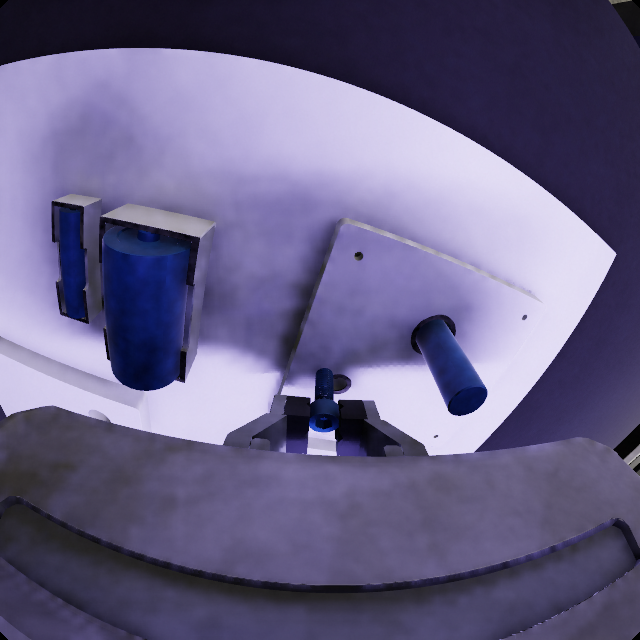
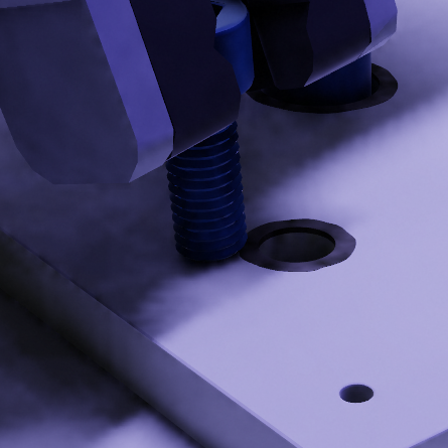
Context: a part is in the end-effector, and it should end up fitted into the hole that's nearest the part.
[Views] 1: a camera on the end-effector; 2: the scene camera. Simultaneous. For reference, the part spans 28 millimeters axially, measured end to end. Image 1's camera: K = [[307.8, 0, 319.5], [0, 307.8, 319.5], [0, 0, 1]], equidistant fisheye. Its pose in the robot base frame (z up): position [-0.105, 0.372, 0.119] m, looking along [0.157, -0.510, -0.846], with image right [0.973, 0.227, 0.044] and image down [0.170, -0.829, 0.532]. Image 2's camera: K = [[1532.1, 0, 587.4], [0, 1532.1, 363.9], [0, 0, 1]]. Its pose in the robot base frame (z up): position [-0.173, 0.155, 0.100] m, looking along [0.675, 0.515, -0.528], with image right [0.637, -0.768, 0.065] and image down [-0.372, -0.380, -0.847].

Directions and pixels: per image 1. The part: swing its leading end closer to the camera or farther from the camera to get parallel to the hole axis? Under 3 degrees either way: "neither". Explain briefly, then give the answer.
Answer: If it were straight, the part would be seen about 42° from end-on
It's seen about 43° from end-on
Its tail end leans 43 - 42 = 1° farther from the camera, so its leading end points closer to the camera
=> neither
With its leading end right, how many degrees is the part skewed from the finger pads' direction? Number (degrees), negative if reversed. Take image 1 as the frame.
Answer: 0
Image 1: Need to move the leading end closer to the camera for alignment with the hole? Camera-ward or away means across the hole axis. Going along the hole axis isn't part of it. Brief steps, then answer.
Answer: Image 1: leading end at (324, 374), hole at (337, 384)
Image 2: leading end at (211, 244), hole at (297, 244)
Let g be the gap along the axis, d the offset away from image 1's camera, and s the offset to the right in image 1
s ≈ -5.5 mm
In image 1 it looks -5.2 mm out along the axis: 0.7 g + 0.71 d + 0.02 s = -5.2
In image 2 it looks 0.2 mm out along the axis: 0.89 g - 0.24 d + 0.4 s = 0.2
Solving: g = 0.6 mm, d = -7.8 mm
=> no
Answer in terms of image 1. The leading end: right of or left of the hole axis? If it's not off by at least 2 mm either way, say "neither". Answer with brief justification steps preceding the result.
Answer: Leading end at (324, 374), hole at (337, 384)
Gap along the axis ≈ 0.6 mm
Pushed straight in, it lands at (324, 373)
Its miss has a component of 12.0 px left
Scale that way ≈ 2.18 px/mm
Offset = 12.0 / 2.18 = 5.5 mm
=> left
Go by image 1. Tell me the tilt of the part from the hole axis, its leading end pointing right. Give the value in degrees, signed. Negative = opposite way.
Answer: 4
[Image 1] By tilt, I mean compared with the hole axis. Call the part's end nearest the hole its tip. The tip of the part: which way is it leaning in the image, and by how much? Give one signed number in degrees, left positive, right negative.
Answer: -4°
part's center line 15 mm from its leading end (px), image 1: (324, 399)
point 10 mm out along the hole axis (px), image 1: (339, 400)
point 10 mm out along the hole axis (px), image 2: (293, 165)
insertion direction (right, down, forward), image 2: [-0.06, 0.85, 0.53]
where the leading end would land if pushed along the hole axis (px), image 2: (212, 249)
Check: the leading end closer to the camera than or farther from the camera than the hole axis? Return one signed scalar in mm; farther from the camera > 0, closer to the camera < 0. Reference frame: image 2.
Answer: -0.4
